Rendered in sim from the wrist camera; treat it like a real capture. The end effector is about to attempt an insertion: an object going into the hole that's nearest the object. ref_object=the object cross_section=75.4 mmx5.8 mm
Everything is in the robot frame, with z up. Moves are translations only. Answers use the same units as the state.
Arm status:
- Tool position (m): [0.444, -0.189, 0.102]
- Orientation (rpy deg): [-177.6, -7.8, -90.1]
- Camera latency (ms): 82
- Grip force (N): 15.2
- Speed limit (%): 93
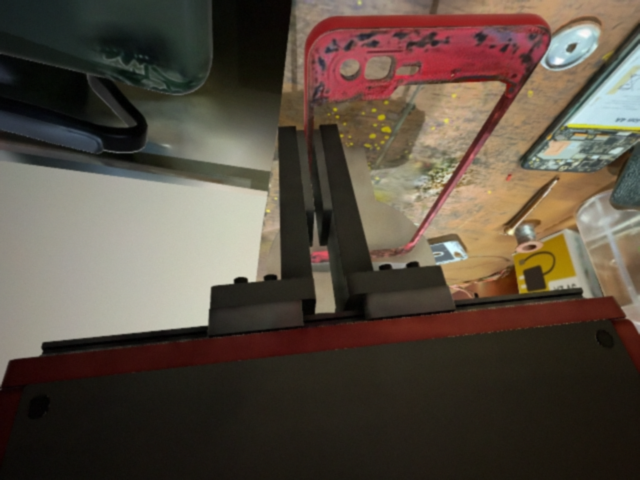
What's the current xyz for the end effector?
[0.444, -0.189, 0.102]

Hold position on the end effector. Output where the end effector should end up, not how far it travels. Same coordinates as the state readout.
[0.444, -0.189, 0.102]
